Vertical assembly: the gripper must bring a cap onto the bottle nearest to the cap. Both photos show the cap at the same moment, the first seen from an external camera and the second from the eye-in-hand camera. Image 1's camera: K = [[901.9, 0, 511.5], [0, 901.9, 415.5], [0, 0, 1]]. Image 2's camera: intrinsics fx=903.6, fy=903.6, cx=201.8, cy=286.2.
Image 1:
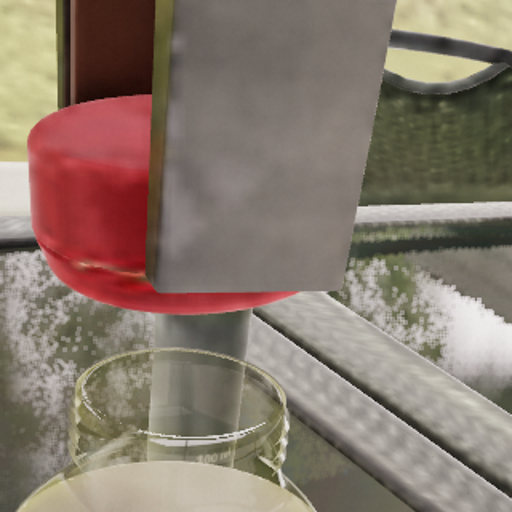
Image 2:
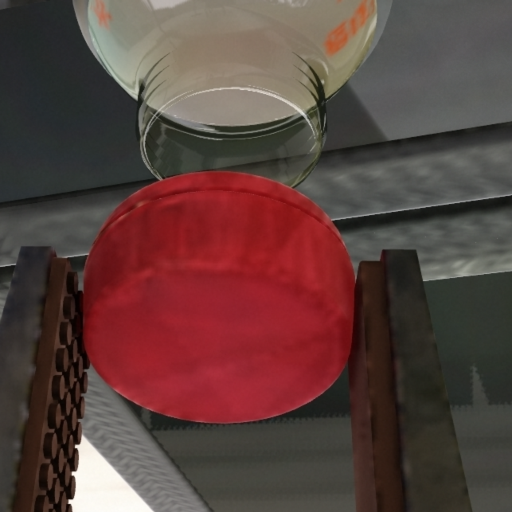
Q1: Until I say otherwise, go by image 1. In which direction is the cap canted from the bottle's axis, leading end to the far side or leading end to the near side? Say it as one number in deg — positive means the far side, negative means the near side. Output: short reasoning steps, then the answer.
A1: Leading end at [198, 258]
10 mm back along its center line: [192, 187]
If it were straight, that would be at [204, 187]
The difference has a component of 1.3 px to the near side
At about 2.08 px/mm, that's 1.3 / 2.08 = 0.6 mm
Its back end leans asin(0.6 / 10) = 3° that way, so its leading end points to the far side
=> +3
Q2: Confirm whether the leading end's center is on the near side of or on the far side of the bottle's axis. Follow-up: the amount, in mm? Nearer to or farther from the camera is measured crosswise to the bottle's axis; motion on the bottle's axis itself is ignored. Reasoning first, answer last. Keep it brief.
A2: Image 1: leading end at [198, 258], bottle at [185, 390]
Image 2: leading end at [219, 259], bottle at [231, 149]
Let g be the gap along the axis, d the offset away from image 1's camera, and s the offset to the right in image 1
s ≈ 0.6 mm
In image 1 it looks 18.4 mm out along the axis: 0.89 g + 0.46 d = 18.4
In image 2 it looks -1.6 mm across the axis (right is positive): 0.96 d - 0.29 s = -1.6
Solving: g = 21.4 mm, d = -1.5 mm
=> near side, 1.5 mm
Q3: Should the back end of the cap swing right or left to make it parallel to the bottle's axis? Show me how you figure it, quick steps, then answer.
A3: Leading end at [198, 258]
10 mm back along its center line: [192, 187]
If it were straight, that would be at [204, 187]
The difference has a component of 11.7 px left
At about 8.02 px/mm, that's 11.7 / 8.02 = 1.5 mm
Its back end leans asin(1.5 / 10) = 9° that way, so its leading end points right
=> right
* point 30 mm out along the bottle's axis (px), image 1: [198, 194]
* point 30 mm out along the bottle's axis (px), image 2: [230, 307]
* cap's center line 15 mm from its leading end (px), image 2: [216, 337]
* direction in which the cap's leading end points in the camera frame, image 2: [0.04, -0.75, 0.66]
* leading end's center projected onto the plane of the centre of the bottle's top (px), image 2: [221, 150]
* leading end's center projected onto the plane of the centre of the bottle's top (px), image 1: [189, 395]
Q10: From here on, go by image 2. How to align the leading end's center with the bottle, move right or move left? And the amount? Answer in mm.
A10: right, 1.6 mm
